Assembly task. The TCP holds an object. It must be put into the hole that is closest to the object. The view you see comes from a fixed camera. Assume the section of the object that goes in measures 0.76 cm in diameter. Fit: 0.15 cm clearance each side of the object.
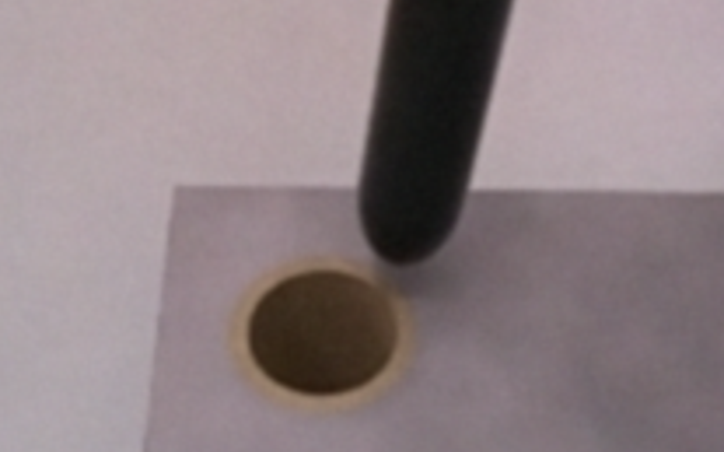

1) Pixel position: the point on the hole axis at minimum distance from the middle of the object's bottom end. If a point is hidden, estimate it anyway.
[323, 318]
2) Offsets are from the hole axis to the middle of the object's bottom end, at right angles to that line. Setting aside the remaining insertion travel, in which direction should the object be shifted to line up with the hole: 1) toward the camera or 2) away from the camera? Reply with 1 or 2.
1
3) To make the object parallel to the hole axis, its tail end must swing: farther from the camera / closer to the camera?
Closer
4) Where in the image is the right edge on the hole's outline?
[398, 332]
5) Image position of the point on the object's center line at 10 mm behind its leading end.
[420, 152]
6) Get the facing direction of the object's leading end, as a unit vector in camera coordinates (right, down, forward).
[-0.18, 0.71, 0.68]
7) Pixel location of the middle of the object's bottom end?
[398, 256]
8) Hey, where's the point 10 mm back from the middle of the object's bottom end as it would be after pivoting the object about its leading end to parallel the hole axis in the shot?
[404, 165]
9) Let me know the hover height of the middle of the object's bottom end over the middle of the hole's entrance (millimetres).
1.5
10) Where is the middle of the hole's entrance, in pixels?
[323, 331]
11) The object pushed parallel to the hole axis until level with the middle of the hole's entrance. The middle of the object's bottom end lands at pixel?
[398, 268]
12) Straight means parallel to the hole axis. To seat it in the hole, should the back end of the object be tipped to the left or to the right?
left
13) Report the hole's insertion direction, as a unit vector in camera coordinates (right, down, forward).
[-0.08, 0.62, 0.78]
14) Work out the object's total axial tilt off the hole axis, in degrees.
10
